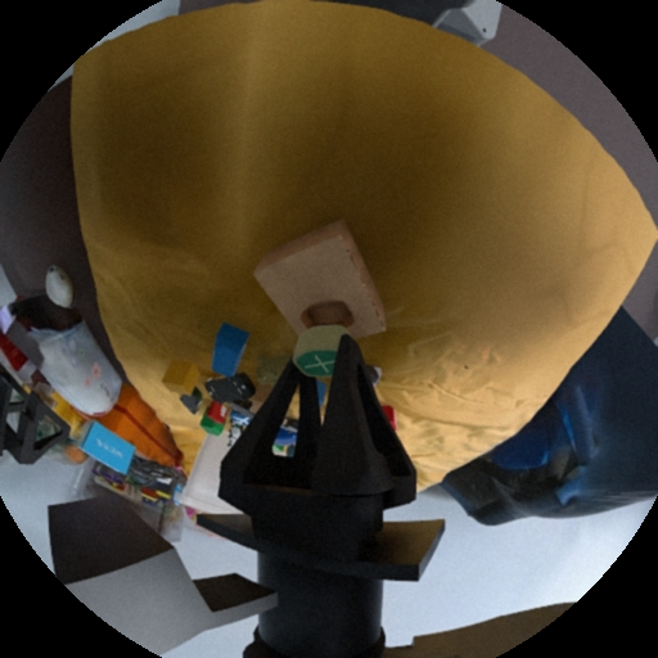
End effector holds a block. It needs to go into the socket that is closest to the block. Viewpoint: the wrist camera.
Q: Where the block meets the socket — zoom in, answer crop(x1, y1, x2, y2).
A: crop(250, 260, 380, 390)
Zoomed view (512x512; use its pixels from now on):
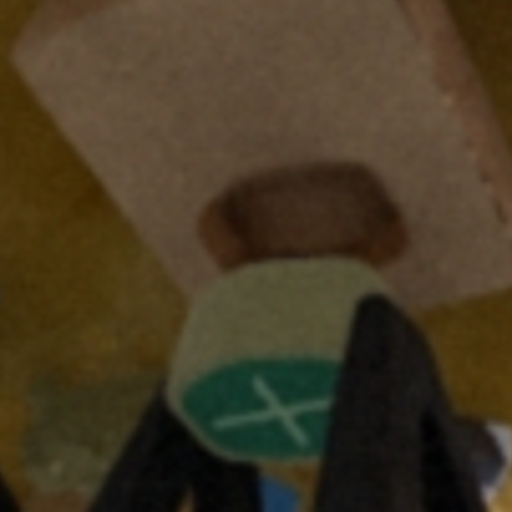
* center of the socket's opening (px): x=300, y=232
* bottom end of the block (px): x=296, y=322
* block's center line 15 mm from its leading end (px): x=279, y=405
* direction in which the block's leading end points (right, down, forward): [0.14, -0.69, 0.71]
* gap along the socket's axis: 15 mm
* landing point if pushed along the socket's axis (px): x=308, y=251
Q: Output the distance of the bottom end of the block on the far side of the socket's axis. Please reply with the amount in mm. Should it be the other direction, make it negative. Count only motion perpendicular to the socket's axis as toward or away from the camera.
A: +3
